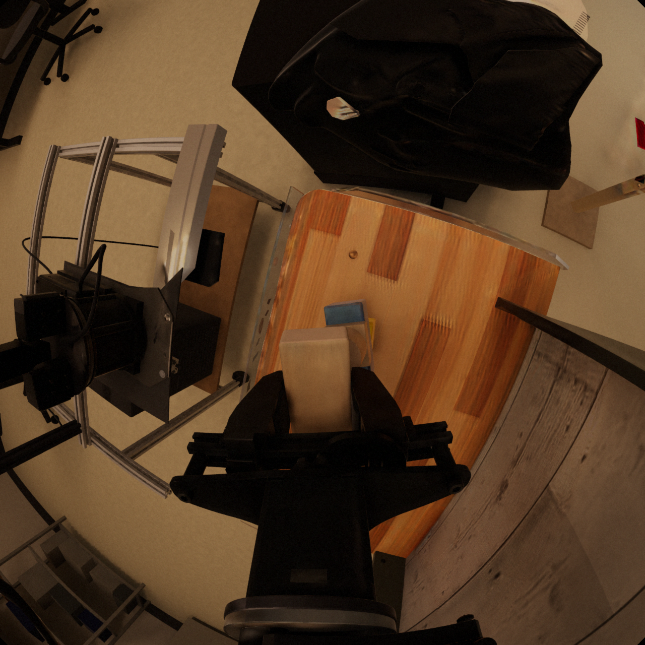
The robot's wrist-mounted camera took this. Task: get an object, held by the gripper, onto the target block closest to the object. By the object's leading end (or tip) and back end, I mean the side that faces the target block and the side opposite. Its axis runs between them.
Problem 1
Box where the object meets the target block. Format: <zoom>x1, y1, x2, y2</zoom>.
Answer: <zoom>230, 290, 430, 490</zoom>
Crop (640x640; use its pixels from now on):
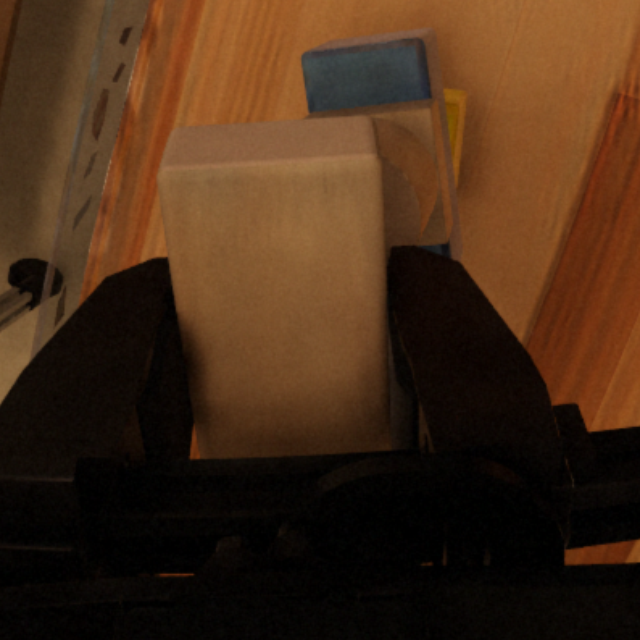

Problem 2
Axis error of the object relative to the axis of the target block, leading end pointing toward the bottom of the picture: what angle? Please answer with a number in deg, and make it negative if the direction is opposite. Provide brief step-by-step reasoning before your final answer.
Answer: Leading end at [287, 303]
10 mm back along its center line: [286, 341]
If it were straight, that would be at [269, 327]
The difference has a component of 14.0 px toward the bottom of the picture
At about 6.41 px/mm, that's 14.0 / 6.41 = 2.2 mm
Its back end leans asin(2.2 / 10) = 13° that way, so its leading end points toward the top of the picture
So: -13

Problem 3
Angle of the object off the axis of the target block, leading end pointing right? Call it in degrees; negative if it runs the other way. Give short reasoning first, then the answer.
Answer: Leading end at [287, 303]
10 mm back along its center line: [286, 341]
If it were straight, that would be at [269, 327]
The difference has a component of 15.8 px right
At about 6.76 px/mm, that's 15.8 / 6.76 = 2.3 mm
Its back end leans asin(2.3 / 10) = 13° that way, so its leading end points left
So: -13

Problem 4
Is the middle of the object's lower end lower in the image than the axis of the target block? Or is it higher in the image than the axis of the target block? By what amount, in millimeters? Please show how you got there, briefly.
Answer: Leading end at [287, 303], target block at [344, 218]
Gap along the axis ≈ 40.4 mm
Pushed straight on, it lands at [341, 231]
Its miss has a component of 13.2 px toward the bottom of the picture
Scale that way ≈ 5.06 px/mm
Offset = 13.2 / 5.06 = 2.6 mm
So: lower, 2.6 mm

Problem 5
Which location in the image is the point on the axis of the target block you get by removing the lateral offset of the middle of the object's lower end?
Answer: [292, 288]
